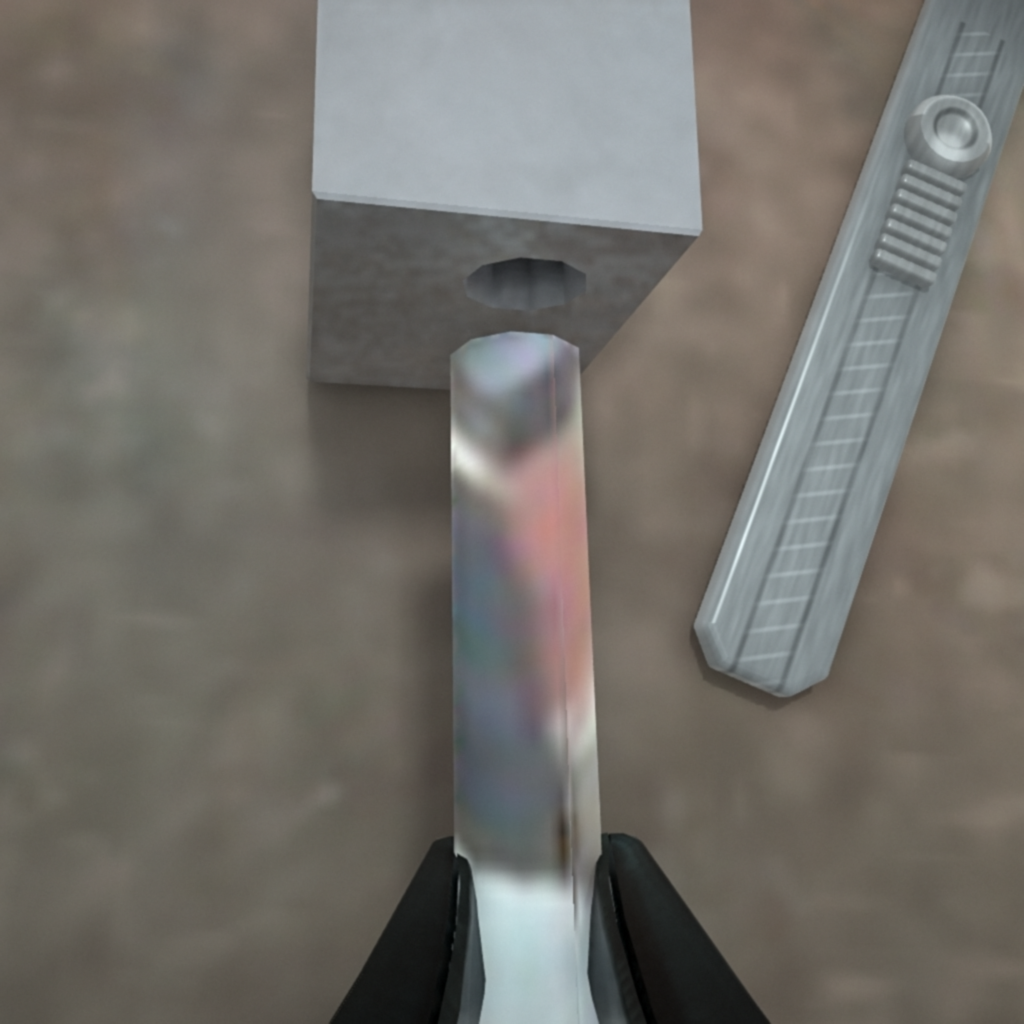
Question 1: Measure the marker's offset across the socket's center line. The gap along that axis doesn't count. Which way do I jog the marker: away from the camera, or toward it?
away
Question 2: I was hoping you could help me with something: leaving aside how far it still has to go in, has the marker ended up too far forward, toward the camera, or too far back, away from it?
forward
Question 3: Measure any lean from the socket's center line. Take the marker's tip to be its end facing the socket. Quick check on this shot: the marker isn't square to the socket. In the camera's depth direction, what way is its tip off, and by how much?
Away from the camera, 4°
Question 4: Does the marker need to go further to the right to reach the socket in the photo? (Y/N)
Y
